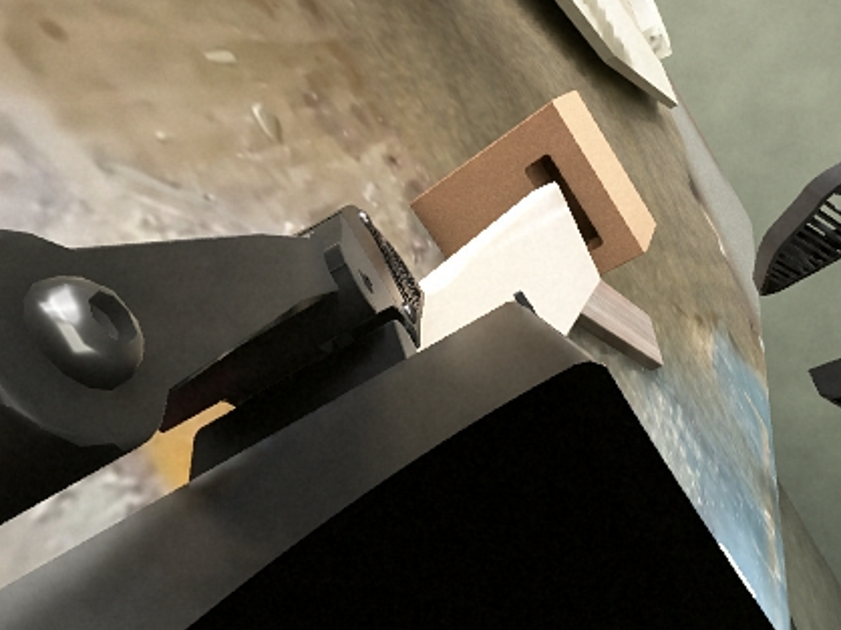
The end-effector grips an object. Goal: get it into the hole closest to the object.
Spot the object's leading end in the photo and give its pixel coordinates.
(567, 237)
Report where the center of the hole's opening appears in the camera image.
(563, 206)
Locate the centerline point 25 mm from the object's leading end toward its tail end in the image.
(548, 258)
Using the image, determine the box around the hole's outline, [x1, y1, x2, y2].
[522, 152, 604, 257]
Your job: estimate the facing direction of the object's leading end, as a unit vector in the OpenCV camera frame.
[0.40, -0.43, 0.81]
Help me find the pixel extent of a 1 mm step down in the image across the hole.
2.1
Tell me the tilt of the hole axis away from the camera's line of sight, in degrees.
20.6
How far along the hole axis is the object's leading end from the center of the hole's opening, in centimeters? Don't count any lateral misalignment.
Unclear at this size: roughly 1.4 to 4.3 cm. A closer look would help.
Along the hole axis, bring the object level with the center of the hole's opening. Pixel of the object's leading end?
(580, 220)
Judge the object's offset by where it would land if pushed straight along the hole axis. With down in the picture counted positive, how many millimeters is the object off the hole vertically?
6 mm
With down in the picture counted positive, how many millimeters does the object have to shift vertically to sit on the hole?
-6 mm
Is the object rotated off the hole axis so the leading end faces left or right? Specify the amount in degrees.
3.2° right
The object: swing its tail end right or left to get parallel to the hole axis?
Right
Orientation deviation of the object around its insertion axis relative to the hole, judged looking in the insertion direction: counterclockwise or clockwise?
clockwise
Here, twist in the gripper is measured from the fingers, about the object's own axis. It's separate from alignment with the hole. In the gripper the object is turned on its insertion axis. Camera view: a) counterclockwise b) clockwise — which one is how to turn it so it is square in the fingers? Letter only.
a
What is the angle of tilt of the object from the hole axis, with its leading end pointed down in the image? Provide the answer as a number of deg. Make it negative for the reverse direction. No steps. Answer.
-1.8
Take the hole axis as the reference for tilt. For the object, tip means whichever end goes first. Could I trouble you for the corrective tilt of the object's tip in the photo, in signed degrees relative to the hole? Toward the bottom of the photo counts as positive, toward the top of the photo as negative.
+1.8°
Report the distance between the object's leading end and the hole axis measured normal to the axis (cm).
1.0
